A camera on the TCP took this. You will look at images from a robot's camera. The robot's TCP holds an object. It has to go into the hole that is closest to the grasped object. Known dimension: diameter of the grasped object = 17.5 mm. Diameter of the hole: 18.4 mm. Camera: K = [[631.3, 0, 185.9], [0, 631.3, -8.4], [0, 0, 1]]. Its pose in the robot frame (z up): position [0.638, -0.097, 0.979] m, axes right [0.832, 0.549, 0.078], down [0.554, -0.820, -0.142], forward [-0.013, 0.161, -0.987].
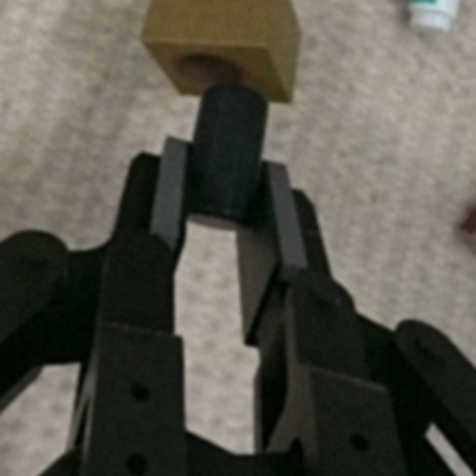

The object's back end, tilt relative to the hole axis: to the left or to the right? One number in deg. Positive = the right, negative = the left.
1

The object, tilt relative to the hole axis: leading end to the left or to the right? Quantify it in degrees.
left, 1 degree

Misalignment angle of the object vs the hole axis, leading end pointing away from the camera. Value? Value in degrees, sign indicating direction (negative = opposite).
0

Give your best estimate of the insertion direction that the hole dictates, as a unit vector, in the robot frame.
[-0.29, 0.89, -0.36]

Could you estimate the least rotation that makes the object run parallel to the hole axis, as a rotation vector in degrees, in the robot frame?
[0, 0, -1]

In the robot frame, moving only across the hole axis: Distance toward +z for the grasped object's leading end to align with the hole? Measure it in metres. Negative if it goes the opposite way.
-0.006

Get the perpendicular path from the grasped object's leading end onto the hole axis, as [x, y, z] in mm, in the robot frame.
[-6.0, -4.4, -5.9]

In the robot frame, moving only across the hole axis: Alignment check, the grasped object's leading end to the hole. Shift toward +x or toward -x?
-x

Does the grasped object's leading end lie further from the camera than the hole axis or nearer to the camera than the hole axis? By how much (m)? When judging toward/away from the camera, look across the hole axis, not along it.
nearer, 0.005 m

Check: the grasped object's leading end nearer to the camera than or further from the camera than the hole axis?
nearer

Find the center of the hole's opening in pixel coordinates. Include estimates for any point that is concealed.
(209, 70)

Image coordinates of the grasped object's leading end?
(235, 95)

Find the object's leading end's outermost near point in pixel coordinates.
(239, 82)

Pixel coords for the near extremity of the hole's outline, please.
(211, 55)

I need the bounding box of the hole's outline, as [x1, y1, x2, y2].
[176, 53, 243, 85]

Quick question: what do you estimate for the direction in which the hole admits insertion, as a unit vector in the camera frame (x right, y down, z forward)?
[0.21, -0.84, 0.50]

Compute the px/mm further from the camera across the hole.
1.5

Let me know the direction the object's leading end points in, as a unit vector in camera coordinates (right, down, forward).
[0.20, -0.85, 0.50]

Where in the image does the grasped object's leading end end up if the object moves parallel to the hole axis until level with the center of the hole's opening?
(240, 68)

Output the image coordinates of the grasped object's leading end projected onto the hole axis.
(204, 96)
